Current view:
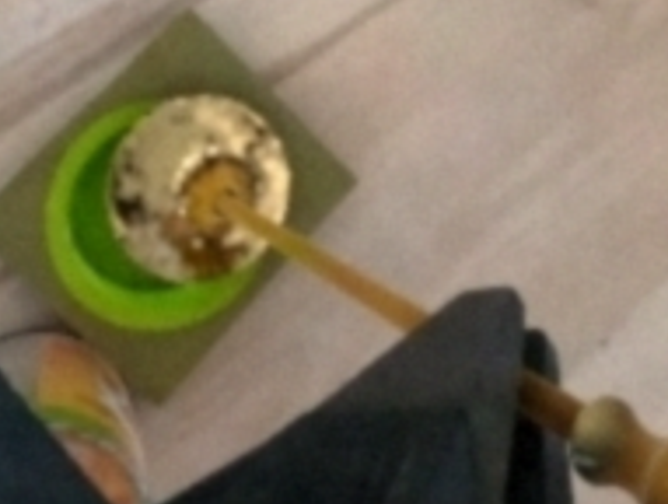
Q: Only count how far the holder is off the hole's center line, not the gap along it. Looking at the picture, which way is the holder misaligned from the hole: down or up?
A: Up
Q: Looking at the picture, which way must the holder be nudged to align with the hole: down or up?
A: Down
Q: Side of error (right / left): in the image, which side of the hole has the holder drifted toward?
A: Right
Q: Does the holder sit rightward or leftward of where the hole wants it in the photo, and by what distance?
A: Rightward, 13 mm
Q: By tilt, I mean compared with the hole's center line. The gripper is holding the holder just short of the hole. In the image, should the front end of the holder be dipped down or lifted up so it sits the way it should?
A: down
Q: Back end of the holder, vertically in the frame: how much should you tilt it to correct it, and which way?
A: 3.9°, up
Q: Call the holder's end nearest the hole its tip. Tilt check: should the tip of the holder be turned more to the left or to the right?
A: right
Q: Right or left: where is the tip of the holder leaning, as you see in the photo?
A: left
